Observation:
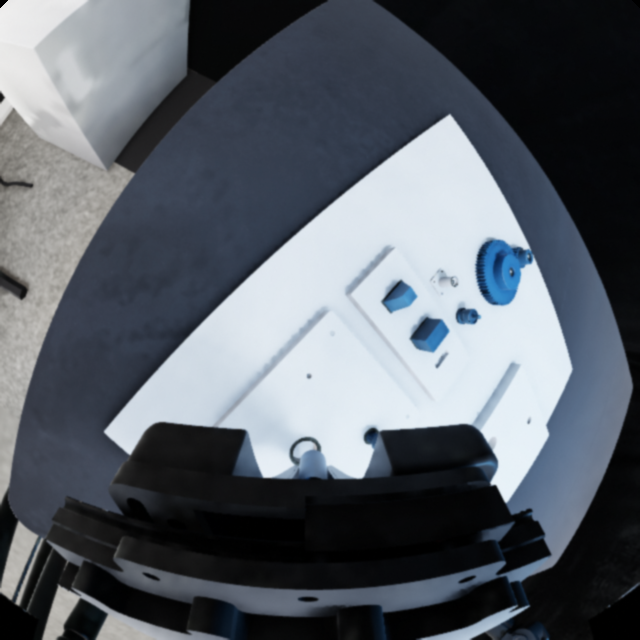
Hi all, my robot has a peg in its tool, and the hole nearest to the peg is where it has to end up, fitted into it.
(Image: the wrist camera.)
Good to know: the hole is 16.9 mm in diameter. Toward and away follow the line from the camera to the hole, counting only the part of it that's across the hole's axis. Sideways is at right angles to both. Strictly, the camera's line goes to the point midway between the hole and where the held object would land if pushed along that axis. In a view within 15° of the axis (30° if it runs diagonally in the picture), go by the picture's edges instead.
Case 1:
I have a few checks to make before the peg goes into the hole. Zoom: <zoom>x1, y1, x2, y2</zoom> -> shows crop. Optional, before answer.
<zoom>270, 420, 370, 520</zoom>
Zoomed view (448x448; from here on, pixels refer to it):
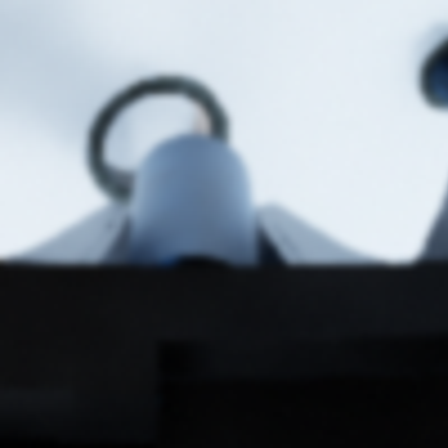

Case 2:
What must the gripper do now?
Swing the peg's tail end 10.4° right and 20.5° away from the camera, pivoting on its leading end. Then guide it straight in.
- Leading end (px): (192, 186)
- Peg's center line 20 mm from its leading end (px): (192, 233)
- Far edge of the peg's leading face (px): (222, 231)
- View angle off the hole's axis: 32.7°
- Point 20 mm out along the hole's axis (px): (206, 208)
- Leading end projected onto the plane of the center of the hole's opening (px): (160, 142)
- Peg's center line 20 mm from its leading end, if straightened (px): (247, 257)
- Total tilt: 22.9°
